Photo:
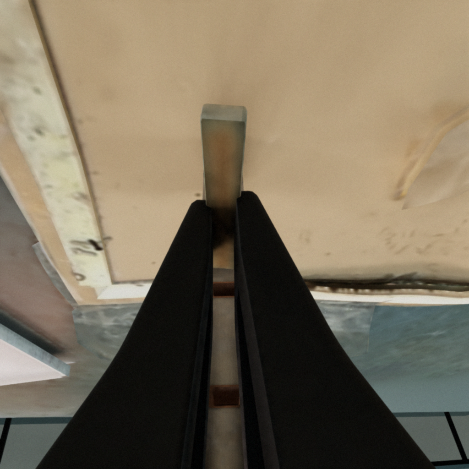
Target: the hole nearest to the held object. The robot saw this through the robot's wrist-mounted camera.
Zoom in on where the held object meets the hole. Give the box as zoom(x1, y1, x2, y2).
zoom(110, 100, 320, 310)
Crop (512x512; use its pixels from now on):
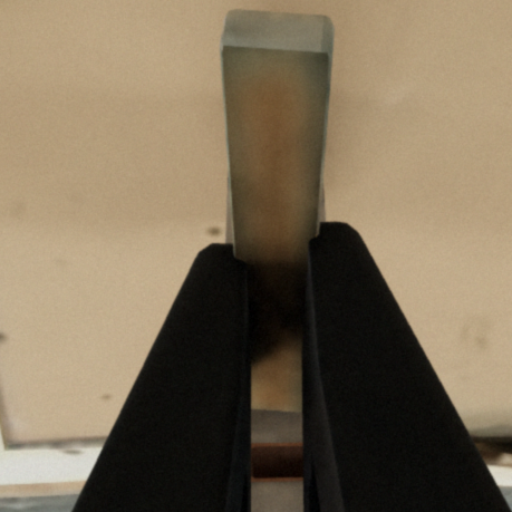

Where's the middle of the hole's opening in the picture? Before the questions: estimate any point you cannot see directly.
[280, 461]

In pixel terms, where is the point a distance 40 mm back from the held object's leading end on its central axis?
[277, 82]

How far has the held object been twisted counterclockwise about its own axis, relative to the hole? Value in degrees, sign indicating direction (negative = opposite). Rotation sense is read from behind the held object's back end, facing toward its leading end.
-5

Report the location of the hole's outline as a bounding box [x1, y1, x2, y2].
[249, 445, 311, 478]

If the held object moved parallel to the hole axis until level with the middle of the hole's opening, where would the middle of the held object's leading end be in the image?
[277, 460]

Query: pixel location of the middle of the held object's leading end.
[275, 398]

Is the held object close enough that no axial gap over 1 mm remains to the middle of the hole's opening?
No

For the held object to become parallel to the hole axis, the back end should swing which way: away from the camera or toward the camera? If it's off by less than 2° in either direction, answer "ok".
Away

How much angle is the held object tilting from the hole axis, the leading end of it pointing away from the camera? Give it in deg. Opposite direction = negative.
+7

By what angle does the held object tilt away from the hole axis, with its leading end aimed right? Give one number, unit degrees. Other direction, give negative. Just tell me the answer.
-1

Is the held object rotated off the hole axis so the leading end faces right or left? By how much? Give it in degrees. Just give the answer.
Left, 1°

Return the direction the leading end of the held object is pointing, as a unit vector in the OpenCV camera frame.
[-0.03, 0.49, 0.87]

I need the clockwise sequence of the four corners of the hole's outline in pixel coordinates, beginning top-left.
[249, 446], [310, 445], [311, 477], [249, 478]

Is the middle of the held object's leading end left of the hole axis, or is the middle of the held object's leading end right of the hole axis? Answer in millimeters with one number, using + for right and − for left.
-0.3

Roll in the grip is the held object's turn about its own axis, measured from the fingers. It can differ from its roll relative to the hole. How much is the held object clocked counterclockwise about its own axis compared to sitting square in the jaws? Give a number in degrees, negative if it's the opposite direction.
-5

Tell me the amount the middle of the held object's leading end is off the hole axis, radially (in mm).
0.4 mm
